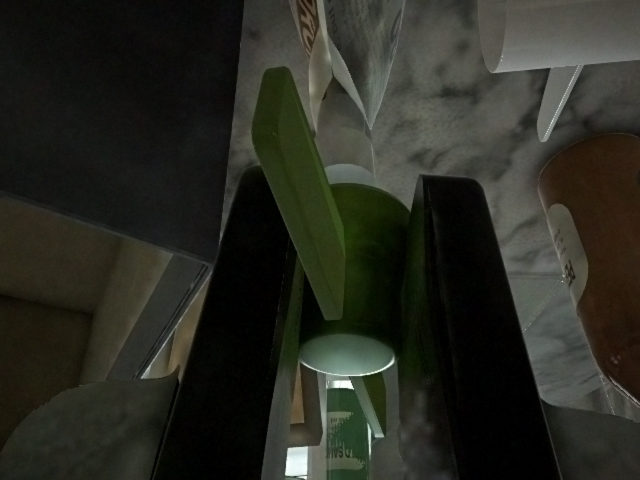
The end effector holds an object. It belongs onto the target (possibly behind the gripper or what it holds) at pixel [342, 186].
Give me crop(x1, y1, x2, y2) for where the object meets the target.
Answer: crop(210, 40, 550, 380)
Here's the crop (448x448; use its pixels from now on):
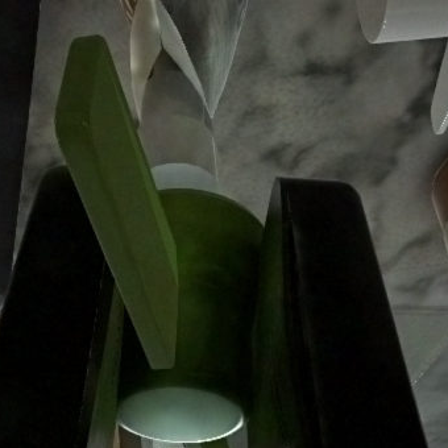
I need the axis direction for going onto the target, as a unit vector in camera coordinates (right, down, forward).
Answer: [-0.01, -0.81, 0.58]
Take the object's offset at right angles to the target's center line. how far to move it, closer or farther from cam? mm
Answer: farther, 2 mm
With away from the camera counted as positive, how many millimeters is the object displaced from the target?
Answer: -2 mm
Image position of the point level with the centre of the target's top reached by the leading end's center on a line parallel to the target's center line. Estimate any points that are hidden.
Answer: [180, 180]
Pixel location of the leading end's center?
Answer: [183, 234]
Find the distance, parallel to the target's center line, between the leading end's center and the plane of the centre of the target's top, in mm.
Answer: 7 mm
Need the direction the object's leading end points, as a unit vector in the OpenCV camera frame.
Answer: [0.06, -0.79, 0.61]
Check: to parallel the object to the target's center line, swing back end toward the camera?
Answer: No
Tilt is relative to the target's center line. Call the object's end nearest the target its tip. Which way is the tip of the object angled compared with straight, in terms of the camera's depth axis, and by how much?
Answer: Away from the camera, 2°
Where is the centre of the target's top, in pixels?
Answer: [174, 193]
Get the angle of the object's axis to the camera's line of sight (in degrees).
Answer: 50°
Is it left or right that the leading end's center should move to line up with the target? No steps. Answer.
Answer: Left
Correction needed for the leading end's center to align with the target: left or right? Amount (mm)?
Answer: Left, 1 mm
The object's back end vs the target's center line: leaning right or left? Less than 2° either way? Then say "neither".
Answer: Left
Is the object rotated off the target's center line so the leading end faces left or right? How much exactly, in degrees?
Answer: Right, 4°
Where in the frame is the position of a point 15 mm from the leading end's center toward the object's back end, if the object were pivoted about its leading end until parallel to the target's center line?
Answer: [189, 364]
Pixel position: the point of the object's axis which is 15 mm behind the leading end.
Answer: [177, 361]
